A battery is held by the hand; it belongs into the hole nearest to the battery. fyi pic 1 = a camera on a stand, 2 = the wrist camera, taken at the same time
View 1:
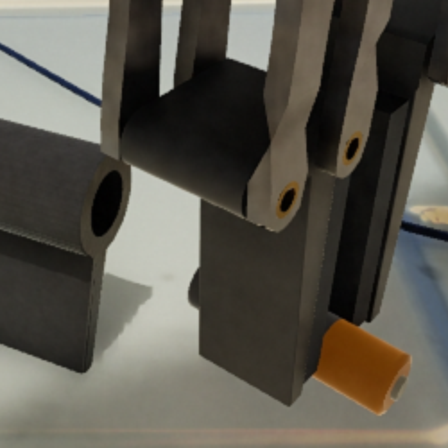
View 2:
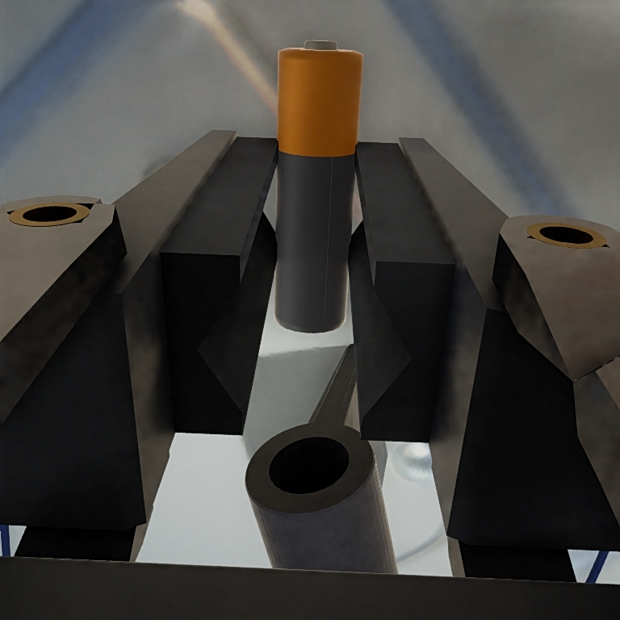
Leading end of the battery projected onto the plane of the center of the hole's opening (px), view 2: [335, 432]
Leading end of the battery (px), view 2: [309, 321]
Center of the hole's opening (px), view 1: [107, 203]
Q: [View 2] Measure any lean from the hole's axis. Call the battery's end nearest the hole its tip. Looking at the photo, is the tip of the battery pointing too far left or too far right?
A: It's pointing too far left.
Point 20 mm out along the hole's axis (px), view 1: [182, 225]
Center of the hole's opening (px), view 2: [308, 463]
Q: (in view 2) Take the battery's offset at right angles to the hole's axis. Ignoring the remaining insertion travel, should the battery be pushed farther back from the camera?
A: No.
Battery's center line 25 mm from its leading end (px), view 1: [295, 329]
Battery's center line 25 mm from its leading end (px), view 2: [314, 195]
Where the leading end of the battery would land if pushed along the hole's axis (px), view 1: [96, 245]
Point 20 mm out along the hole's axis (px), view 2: [287, 384]
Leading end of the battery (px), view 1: [202, 277]
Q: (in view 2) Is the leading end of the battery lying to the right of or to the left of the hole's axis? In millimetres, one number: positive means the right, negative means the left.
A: 7
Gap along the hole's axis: 28 mm
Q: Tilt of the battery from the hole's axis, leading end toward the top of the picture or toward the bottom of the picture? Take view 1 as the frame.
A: Up
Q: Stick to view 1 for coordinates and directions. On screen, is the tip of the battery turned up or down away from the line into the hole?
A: up
